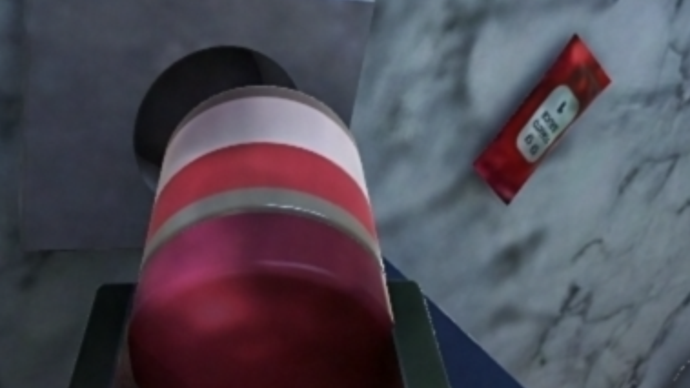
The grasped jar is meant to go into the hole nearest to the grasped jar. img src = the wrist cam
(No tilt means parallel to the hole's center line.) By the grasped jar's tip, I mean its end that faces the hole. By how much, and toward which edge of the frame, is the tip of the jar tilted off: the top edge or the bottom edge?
13° toward the top edge
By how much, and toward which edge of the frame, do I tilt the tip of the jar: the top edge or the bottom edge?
13° toward the bottom edge
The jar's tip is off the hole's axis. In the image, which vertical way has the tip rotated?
Up
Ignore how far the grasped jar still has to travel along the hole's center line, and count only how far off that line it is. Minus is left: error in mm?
2 mm
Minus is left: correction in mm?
-2 mm
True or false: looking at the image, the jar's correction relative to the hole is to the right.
False
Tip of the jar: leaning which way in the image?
Right
